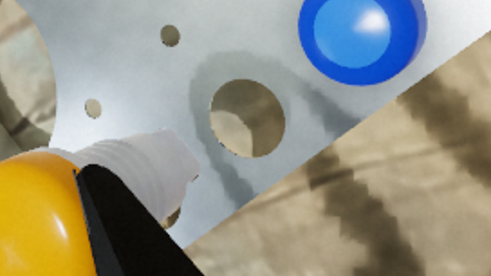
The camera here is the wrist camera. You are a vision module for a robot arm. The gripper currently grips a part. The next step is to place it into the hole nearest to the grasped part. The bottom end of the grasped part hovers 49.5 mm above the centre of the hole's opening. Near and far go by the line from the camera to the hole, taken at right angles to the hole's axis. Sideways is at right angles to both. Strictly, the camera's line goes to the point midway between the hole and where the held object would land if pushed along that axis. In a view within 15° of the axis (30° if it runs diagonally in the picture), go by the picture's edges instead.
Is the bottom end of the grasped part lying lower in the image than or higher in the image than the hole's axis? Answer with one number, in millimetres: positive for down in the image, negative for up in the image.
0
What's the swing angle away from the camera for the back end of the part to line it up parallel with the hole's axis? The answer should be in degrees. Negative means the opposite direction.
0
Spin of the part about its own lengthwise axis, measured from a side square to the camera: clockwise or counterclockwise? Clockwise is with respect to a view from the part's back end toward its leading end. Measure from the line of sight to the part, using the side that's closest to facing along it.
counterclockwise
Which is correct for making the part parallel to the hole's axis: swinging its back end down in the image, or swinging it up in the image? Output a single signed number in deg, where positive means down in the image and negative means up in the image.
1
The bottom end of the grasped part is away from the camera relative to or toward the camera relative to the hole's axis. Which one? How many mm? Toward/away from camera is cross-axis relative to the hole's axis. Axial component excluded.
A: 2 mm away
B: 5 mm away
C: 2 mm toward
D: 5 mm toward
D
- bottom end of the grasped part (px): (169, 163)
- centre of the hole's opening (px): (245, 118)
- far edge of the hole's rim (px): (215, 137)
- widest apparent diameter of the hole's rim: 83 px
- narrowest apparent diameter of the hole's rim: 72 px
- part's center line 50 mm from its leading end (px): (13, 250)
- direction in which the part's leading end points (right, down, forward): [0.58, -0.14, 0.80]
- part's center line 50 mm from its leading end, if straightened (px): (17, 255)
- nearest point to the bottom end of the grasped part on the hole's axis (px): (153, 174)
